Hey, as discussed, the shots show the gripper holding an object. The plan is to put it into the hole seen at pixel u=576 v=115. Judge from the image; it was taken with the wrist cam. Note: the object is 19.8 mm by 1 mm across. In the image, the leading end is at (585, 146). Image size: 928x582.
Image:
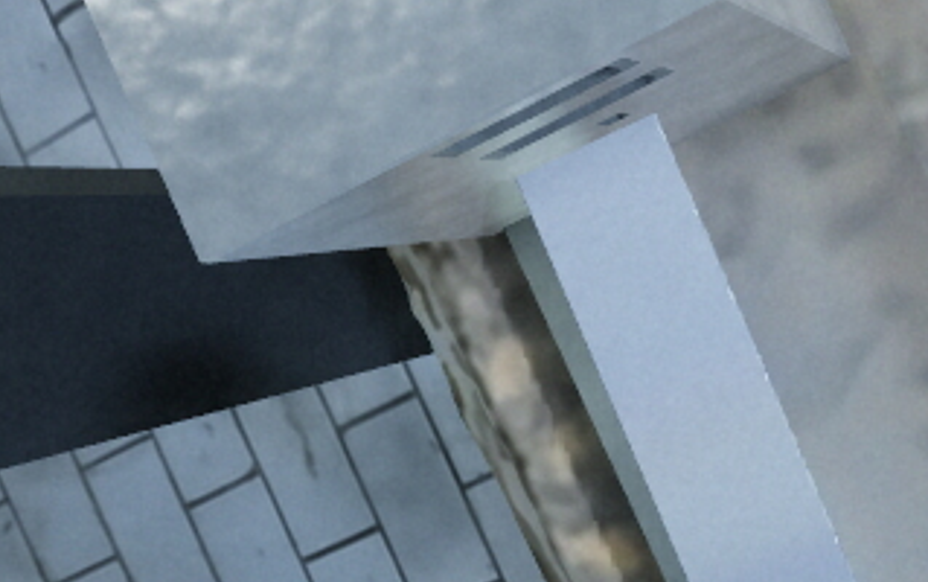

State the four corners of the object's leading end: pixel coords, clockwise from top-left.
(515, 177), (652, 114), (655, 115), (519, 177)

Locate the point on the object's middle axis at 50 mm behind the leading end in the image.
(741, 511)

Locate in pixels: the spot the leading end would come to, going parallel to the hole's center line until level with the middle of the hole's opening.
(567, 105)

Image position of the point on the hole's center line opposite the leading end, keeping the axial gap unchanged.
(593, 154)

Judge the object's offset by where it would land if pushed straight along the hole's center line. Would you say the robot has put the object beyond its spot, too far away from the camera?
No

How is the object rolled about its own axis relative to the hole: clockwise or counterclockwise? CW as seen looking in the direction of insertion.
Clockwise
